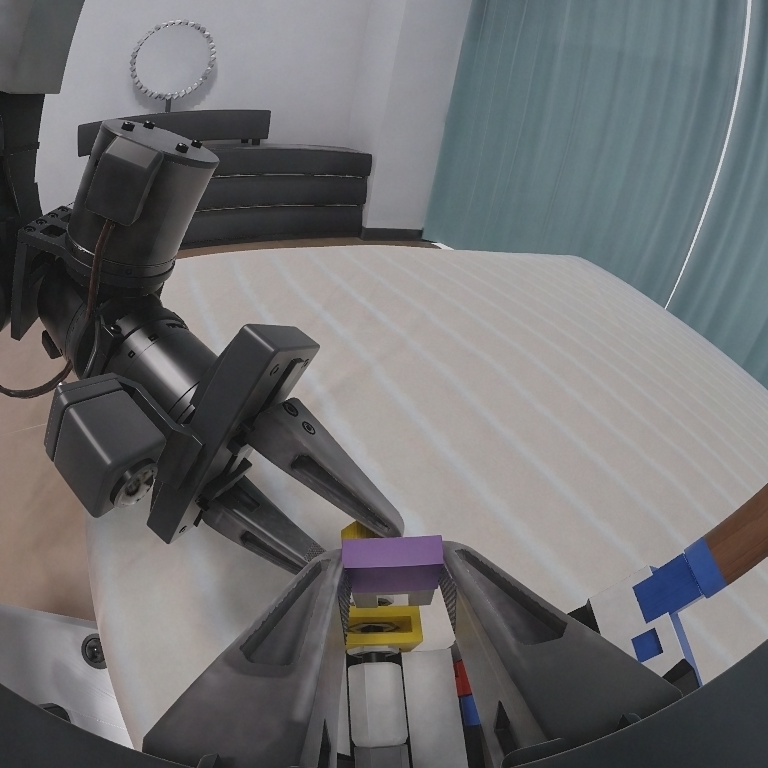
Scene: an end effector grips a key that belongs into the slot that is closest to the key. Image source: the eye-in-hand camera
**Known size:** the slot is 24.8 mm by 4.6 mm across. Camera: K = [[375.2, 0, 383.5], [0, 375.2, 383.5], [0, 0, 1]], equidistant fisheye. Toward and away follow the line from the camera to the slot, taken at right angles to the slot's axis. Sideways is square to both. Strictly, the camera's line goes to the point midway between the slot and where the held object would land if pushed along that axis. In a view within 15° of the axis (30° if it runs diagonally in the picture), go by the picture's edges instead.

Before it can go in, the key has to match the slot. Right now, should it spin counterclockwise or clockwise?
counterclockwise
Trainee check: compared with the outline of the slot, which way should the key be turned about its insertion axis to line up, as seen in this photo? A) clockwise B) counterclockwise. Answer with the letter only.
B
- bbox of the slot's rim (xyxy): [343, 616, 412, 633]
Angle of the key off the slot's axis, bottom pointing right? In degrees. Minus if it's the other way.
9
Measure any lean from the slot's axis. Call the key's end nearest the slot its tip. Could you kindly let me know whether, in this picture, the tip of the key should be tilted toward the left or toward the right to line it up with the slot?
The tip should be tilted toward the left.
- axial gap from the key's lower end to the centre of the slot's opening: 15.7 mm
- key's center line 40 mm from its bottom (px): (392, 556)
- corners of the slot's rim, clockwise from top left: (343, 617), (411, 616), (412, 631), (343, 633)
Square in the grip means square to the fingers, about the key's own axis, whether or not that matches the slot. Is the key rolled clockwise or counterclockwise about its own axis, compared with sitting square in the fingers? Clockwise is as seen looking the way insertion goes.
clockwise
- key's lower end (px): (393, 604)
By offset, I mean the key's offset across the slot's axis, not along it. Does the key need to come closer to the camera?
Yes.
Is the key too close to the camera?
No.
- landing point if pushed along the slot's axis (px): (384, 617)
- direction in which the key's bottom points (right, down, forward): [0.02, 0.78, 0.63]
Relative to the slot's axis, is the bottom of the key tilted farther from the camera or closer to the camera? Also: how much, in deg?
farther, 7 deg
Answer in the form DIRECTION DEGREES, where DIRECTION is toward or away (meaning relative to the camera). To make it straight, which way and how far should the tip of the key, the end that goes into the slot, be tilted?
toward 7
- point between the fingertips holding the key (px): (392, 564)
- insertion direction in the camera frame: [-0.17, 0.78, 0.60]
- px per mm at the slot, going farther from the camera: 2.5
